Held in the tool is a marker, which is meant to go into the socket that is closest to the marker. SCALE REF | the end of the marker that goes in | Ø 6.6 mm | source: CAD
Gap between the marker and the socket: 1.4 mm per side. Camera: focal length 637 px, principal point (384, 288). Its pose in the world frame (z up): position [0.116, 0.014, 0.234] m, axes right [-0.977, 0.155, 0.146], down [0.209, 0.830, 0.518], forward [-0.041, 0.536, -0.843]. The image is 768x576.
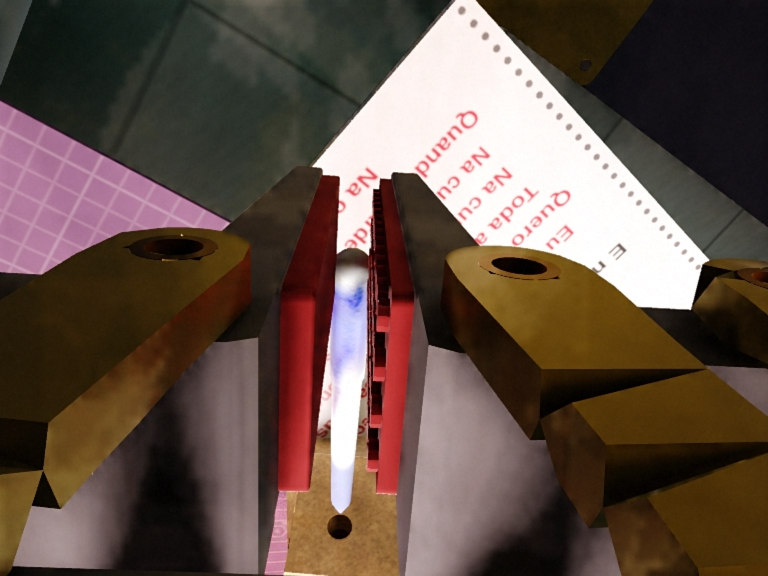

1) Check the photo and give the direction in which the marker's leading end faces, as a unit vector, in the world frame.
[0.15, 0.90, -0.40]

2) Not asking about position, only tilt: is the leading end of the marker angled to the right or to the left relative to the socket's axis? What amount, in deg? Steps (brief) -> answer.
Leading end at (340, 510)
50 mm back along its center line: (342, 463)
If it were straight, that would be at (340, 443)
The difference has a component of 2.3 px to the right
At about 3.28 px/mm, that's 2.3 / 3.28 = 0.7 mm
Its back end leans asin(0.7 / 50) = 1° that way, so its leading end points to the left
=> 1 degree left

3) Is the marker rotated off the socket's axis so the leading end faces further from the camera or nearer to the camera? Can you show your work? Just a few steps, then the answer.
Leading end at (340, 510)
50 mm back along its center line: (342, 463)
If it were straight, that would be at (340, 443)
The difference has a component of 19.9 px nearer to the camera
At about 2.98 px/mm, that's 19.9 / 2.98 = 6.7 mm
Its back end leans asin(6.7 / 50) = 8° that way, so its leading end points further from the camera
=> further

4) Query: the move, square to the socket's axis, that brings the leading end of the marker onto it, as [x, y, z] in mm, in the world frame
[0.5, 0.3, 1.2]

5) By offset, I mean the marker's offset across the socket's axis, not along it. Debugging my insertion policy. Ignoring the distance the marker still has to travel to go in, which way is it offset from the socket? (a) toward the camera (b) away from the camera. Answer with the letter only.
b
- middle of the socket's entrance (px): (339, 526)
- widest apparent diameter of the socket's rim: 25 px
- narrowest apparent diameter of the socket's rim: 24 px
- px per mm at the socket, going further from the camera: 2.6
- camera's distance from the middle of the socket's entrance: 25.8 cm
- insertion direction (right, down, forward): [-0.05, 0.68, 0.73]
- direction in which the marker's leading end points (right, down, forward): [-0.07, 0.57, 0.82]
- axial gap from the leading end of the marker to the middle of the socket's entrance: 11.1 mm
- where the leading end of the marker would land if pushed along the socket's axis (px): (340, 523)
